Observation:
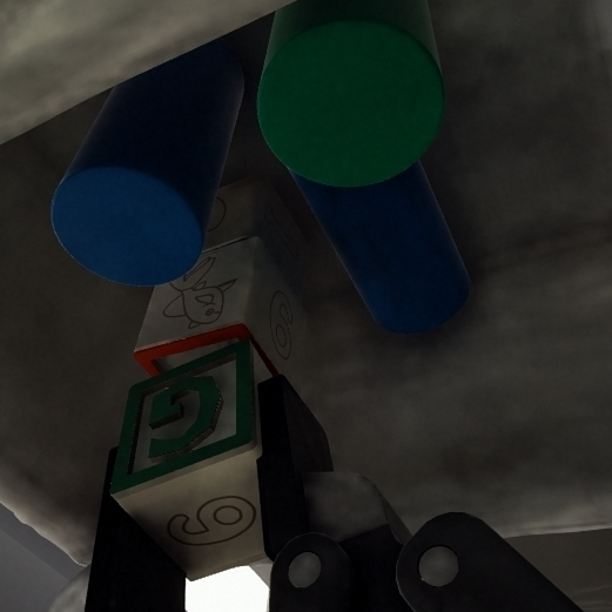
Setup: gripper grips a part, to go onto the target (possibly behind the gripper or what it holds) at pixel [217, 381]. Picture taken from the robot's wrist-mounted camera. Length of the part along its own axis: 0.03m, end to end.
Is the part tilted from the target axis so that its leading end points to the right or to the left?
Left
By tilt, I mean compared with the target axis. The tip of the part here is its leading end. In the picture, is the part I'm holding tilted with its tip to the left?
Yes
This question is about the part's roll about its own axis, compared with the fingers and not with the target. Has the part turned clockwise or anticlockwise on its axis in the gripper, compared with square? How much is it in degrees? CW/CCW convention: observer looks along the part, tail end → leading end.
3° clockwise
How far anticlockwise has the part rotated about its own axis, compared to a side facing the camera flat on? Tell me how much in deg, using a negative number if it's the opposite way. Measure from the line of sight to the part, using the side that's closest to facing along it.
29
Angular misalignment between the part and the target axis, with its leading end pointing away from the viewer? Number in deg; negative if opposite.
12
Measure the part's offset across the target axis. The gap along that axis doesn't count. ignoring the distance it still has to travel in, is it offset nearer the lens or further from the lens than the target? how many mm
further from the lens, 0.7 mm
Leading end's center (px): (220, 407)
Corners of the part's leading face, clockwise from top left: (129, 386), (249, 336), (306, 427), (195, 469)
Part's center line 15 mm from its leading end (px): (219, 458)
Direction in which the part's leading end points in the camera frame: [-0.02, -0.52, 0.85]
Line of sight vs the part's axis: 43°
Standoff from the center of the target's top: 6.6 mm
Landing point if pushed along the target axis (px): (224, 384)
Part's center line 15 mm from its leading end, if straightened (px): (209, 466)
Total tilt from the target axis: 14°
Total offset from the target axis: 1.9 mm
